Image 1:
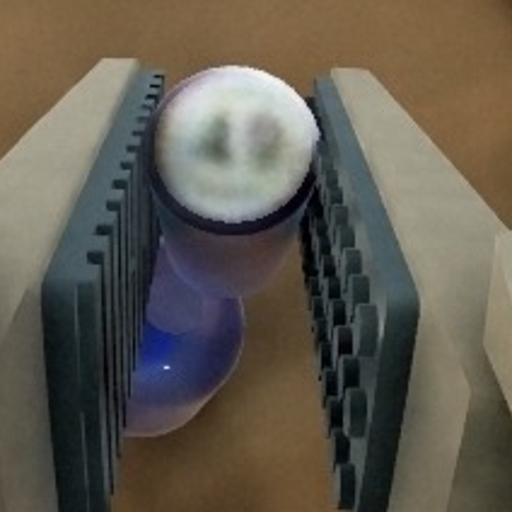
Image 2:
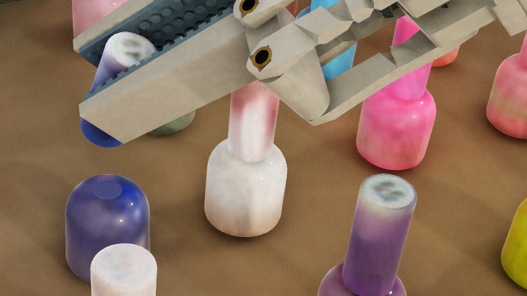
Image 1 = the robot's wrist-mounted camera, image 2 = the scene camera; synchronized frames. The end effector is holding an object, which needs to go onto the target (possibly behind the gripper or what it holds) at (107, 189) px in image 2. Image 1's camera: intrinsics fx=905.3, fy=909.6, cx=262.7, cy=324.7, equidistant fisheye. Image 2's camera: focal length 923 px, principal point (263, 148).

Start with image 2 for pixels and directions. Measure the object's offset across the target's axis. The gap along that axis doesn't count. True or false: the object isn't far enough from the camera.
False
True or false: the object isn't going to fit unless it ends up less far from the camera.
True
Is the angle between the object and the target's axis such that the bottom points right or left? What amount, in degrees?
left, 14 deg
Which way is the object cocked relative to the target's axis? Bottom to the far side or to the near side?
far side
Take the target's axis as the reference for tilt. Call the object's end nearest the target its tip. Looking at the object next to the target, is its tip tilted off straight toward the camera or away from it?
Its tip is tilted off away from the camera.
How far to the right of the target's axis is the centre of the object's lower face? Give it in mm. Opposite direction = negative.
-0.6
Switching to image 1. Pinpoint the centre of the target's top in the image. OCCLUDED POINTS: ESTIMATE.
(172, 303)
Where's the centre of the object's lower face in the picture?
(227, 237)
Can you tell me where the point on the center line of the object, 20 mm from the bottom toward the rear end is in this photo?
(229, 196)
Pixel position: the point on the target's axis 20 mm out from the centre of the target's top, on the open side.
(204, 253)
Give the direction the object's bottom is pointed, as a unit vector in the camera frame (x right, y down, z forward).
[-0.05, 0.13, 0.99]
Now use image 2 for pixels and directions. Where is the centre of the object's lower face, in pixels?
(104, 128)
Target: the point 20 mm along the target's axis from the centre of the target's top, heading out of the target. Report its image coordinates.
(106, 144)
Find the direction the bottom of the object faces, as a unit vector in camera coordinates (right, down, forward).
[-0.35, 0.59, 0.72]
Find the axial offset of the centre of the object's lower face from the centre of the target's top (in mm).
25.2 mm
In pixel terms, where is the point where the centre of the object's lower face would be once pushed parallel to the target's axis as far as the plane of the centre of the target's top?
(105, 186)
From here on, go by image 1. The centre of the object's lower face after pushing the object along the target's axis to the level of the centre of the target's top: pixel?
(183, 302)
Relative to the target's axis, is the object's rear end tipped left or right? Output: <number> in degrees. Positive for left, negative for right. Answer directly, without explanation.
15
